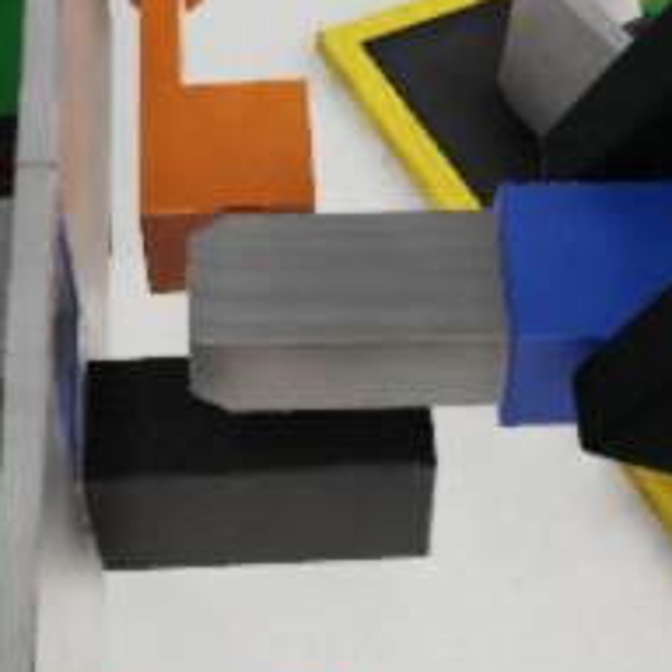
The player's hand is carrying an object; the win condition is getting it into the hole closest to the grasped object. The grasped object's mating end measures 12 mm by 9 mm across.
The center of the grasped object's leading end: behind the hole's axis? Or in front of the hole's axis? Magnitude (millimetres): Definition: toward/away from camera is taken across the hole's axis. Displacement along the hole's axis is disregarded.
Unclear from this view: probably between 5 mm in front and 5 mm behind. I'd look again from closer, or from another side.
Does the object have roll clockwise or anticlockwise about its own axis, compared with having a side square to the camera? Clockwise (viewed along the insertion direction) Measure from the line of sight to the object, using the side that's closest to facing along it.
Clockwise
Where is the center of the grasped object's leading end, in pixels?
[189, 314]
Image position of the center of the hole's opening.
[67, 336]
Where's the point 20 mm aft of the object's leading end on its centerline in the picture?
[457, 307]
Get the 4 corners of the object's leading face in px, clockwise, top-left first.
[187, 223], [191, 286], [191, 405], [186, 344]
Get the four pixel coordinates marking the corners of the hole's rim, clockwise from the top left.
[61, 226], [77, 308], [73, 445], [55, 366]
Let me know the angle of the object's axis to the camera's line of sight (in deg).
88
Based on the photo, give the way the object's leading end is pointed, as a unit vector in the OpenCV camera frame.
[-1.00, 0.02, 0.03]
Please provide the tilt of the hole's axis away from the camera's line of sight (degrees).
83
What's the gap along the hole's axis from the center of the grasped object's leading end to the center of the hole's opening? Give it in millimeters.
9 mm
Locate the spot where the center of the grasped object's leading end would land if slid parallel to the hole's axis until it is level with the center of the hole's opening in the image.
[64, 320]
